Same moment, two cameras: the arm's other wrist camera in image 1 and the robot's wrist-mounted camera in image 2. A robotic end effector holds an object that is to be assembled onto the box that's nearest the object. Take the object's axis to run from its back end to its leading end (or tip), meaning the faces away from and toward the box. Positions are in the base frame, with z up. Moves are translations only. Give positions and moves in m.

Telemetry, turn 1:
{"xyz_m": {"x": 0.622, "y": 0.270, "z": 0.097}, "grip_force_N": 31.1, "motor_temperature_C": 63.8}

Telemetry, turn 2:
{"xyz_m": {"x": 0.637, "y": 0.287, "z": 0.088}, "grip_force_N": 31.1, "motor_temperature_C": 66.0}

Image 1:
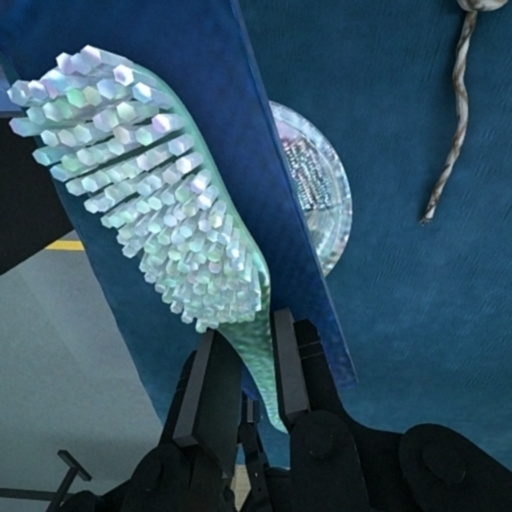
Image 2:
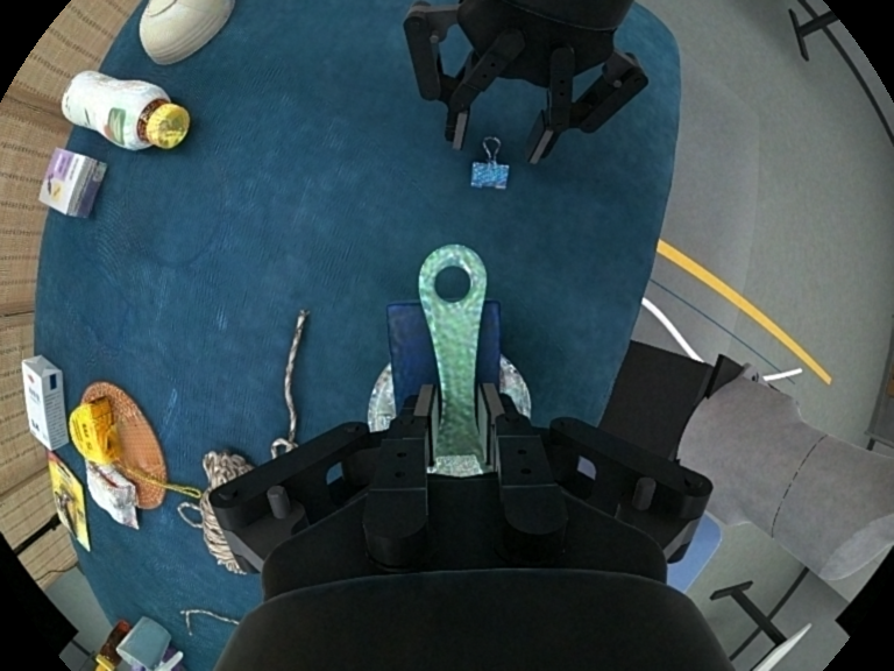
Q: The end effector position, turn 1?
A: {"x": 0.622, "y": 0.270, "z": 0.097}
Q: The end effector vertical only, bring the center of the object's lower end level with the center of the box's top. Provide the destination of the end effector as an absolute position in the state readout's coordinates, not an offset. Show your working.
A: Now at {"x": 0.637, "y": 0.287, "z": 0.088}
Move by {"x": 0.000, "y": 0.000, "z": -0.004}
x: 0.637 + 0.000 = 0.637
y: 0.287 + 0.000 = 0.287
z: 0.088 - 0.004 = 0.084
=> {"x": 0.637, "y": 0.287, "z": 0.084}
